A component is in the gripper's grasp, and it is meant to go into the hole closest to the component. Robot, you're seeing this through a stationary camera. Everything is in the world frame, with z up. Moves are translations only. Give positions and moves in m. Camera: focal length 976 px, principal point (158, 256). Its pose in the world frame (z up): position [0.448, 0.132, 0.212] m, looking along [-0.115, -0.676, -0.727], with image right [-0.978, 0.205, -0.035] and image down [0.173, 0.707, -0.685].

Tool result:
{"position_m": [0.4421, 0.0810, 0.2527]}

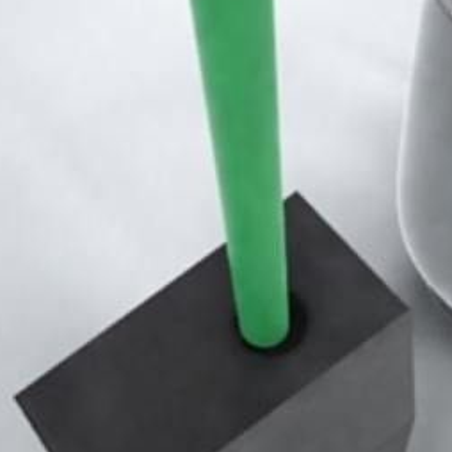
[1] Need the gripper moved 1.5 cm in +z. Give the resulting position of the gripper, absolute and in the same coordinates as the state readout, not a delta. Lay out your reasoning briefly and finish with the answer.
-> Now at [0.4421, 0.0810, 0.2527]
Move by [0.0000, 0.0000, 0.0150]
x: 0.4421 + 0.0000 = 0.4421
y: 0.0810 + 0.0000 = 0.0810
z: 0.2527 + 0.0150 = 0.2677
Answer: [0.4421, 0.0810, 0.2677]
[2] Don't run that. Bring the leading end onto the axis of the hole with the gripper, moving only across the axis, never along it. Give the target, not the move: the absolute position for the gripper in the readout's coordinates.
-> [0.4410, 0.0797, 0.2533]
